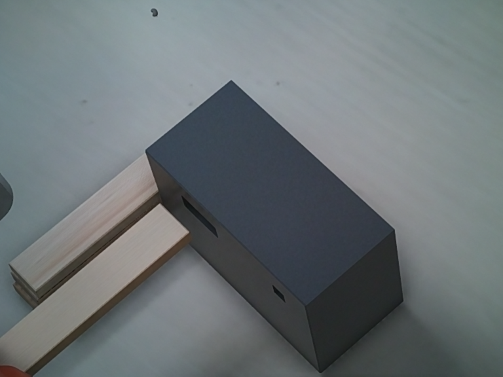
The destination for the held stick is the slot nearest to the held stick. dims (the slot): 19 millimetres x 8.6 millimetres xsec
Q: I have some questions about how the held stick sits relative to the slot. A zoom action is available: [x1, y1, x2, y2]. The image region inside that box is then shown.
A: [20, 147, 250, 377]
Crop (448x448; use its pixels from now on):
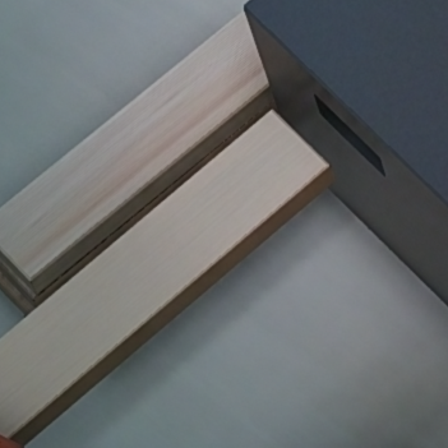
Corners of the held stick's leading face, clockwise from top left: x=272, y=107, x=331, y=164, x=337, y=180, x=278, y=123
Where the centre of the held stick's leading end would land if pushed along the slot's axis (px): x=335, y=118
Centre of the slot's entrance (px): x=349, y=135
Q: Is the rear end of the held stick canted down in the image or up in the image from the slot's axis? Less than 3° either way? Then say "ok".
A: ok
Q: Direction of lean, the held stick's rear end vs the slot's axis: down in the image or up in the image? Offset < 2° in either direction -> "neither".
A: neither
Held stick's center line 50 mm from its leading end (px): x=96, y=320
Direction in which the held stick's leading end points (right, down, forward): [0.74, -0.63, 0.22]
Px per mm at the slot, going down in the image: 5.4
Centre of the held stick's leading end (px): x=304, y=144
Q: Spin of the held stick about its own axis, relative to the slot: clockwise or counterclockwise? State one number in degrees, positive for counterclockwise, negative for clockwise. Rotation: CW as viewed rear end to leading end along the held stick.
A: 1
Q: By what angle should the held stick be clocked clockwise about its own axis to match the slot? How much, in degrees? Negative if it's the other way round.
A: 1
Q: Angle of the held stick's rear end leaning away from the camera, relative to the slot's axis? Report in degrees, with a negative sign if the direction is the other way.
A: 1
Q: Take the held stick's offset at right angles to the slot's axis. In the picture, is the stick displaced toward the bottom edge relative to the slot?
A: No
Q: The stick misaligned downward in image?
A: No
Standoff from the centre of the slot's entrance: 7.4 mm
